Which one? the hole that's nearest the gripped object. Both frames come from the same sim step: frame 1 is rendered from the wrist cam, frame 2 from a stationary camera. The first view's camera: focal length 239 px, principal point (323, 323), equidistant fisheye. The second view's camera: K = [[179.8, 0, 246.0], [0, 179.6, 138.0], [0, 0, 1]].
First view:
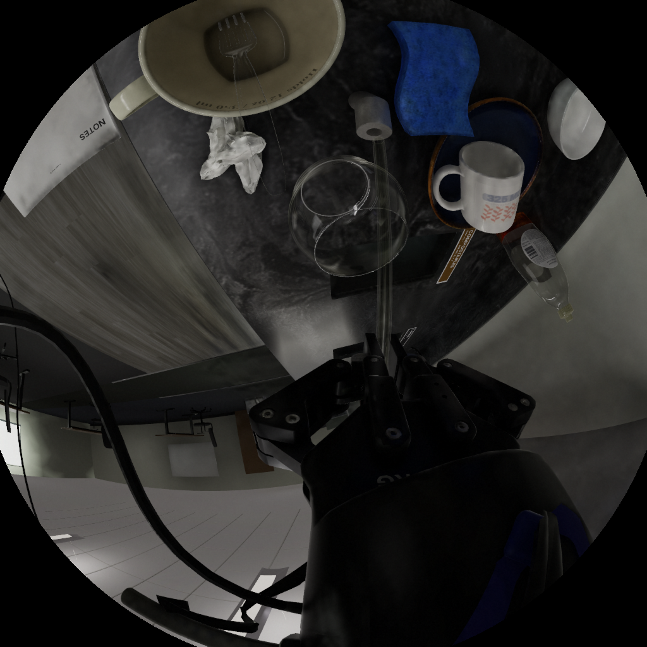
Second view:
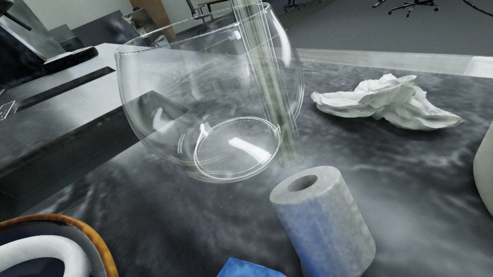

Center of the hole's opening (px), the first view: (374, 132)
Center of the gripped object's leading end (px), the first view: (378, 140)
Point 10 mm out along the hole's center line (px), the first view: (375, 141)
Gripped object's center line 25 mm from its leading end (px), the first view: (380, 162)
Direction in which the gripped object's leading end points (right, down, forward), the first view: [0.03, -1.00, -0.02]
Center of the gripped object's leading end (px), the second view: (292, 163)
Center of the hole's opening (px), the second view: (301, 182)
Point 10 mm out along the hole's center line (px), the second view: (291, 161)
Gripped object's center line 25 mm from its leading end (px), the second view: (275, 103)
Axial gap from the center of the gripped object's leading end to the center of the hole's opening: 10.1 mm
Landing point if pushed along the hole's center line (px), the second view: (304, 185)
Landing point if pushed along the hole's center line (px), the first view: (377, 130)
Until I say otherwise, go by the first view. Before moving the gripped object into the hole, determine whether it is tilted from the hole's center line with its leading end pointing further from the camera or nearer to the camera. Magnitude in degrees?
Further, 12 deg
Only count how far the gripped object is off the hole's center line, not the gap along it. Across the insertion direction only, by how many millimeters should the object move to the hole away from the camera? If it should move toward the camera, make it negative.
+2.3 mm
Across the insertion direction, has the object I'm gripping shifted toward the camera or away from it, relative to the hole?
It has shifted toward the camera.
